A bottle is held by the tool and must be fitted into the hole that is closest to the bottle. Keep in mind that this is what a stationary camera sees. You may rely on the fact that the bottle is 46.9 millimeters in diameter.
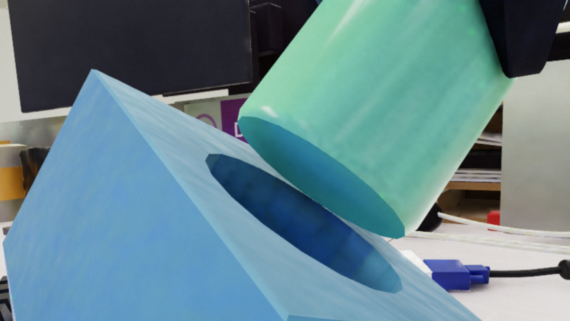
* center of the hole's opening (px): [305, 216]
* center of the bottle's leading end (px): [317, 180]
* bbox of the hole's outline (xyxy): [207, 153, 401, 293]
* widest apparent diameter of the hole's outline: 236 px
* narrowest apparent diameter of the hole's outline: 49 px
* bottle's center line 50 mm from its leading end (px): [435, 15]
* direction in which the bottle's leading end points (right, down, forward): [-0.59, 0.80, -0.13]
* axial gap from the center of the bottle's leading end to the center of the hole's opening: 8.7 mm
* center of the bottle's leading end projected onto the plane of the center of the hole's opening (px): [296, 211]
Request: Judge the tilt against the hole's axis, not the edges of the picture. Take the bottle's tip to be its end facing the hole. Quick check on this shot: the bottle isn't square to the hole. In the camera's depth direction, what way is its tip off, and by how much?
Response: Toward the camera, 20°
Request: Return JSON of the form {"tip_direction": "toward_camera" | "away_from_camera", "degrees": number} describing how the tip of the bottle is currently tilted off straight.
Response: {"tip_direction": "toward_camera", "degrees": 20}
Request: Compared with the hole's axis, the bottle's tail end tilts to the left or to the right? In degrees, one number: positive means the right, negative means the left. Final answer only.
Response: 1
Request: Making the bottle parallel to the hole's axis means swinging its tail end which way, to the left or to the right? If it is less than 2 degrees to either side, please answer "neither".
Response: neither
